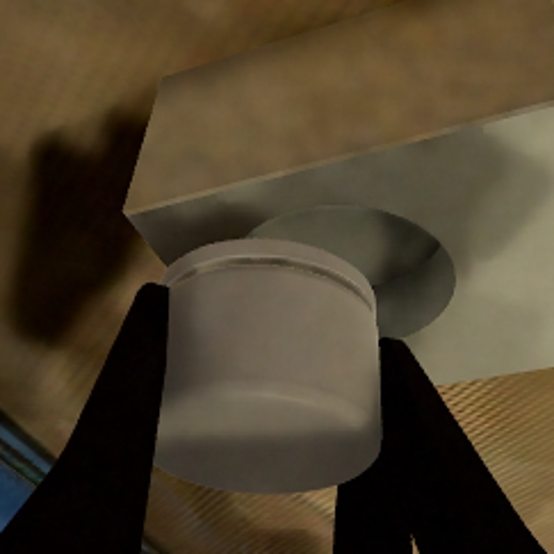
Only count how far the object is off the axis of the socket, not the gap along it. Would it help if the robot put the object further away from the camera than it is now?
Yes
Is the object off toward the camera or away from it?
toward
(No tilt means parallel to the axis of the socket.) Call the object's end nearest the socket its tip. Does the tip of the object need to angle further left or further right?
Further right
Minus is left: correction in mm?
11 mm
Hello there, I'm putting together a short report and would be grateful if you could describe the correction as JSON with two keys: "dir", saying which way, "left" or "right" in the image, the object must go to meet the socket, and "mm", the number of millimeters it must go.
{"dir": "right", "mm": 11}
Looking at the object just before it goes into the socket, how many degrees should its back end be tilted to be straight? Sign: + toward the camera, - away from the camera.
+5°
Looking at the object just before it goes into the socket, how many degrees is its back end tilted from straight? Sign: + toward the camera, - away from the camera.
-5°
